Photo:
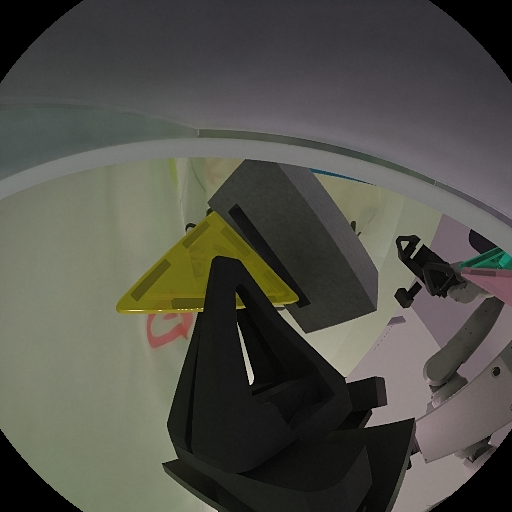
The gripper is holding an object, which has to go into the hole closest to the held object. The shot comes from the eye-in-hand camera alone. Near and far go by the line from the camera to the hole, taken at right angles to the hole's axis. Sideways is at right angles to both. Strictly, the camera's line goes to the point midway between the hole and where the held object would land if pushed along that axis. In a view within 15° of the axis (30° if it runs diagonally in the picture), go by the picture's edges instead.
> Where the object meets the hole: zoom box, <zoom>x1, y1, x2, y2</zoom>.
<zoom>150, 150, 350, 350</zoom>
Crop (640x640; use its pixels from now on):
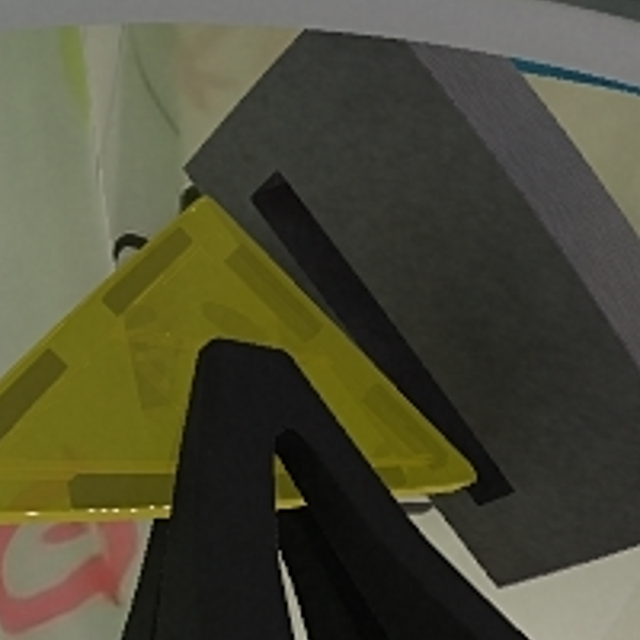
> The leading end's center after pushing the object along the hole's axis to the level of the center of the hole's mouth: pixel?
[366, 327]
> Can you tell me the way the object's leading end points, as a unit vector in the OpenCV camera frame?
[0.28, -0.54, 0.79]
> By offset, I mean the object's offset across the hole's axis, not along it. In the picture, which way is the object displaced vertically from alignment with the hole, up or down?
Up
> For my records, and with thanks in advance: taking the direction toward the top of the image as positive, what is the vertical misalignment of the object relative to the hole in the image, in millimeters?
+5 mm
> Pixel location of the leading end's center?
[341, 348]
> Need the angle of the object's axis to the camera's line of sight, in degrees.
38 deg
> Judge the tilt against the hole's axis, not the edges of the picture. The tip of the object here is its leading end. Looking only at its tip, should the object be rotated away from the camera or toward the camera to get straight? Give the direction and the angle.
Toward the camera, 3°
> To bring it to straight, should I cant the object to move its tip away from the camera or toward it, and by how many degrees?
Tip toward the camera, 3°
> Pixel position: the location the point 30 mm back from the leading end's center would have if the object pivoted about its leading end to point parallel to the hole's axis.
[240, 436]
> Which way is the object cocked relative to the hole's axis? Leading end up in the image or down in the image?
up
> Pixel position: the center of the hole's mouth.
[383, 345]
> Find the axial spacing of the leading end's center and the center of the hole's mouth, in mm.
9 mm
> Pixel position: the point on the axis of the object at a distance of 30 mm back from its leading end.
[283, 464]
